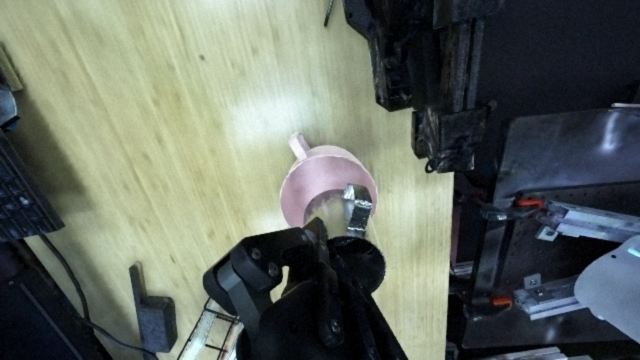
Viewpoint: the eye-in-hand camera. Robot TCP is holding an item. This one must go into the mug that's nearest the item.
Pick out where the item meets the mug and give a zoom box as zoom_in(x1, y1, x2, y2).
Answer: zoom_in(220, 80, 440, 300)
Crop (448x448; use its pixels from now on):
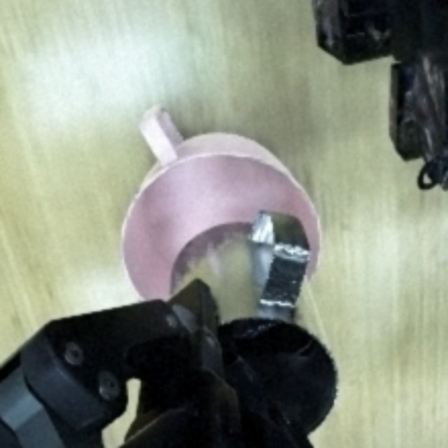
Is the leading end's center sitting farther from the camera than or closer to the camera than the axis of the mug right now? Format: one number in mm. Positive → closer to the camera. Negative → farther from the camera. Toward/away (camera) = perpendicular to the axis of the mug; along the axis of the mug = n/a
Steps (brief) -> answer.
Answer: Leading end at [237, 282], mug at [221, 250]
Gap along the axis ≈ 29.2 mm
Pushed straight in, it lands at [233, 258]
Its miss has a component of 9.7 px farther from the camera
Scale that way ≈ 1.44 px/mm
Offset = 9.7 / 1.44 = 6.7 mm
Answer: -6.7
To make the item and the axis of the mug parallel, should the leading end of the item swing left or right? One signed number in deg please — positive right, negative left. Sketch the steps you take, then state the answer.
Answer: Leading end at [237, 282]
50 mm back along its center line: [245, 336]
If it were straight, that would be at [245, 337]
The difference has a component of 0.1 px left
At about 2.15 px/mm, that's 0.1 / 2.15 = 0.0 mm
Its rear end leans asin(0.0 / 50) = 0° that way
Answer: 0
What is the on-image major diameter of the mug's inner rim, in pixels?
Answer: 195 px
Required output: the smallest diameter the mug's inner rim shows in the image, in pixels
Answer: 175 px
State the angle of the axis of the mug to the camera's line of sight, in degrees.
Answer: 26°
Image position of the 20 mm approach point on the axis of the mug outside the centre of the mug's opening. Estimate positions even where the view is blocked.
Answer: [222, 265]
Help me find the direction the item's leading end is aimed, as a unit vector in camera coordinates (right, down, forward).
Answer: [-0.01, -0.34, 0.94]
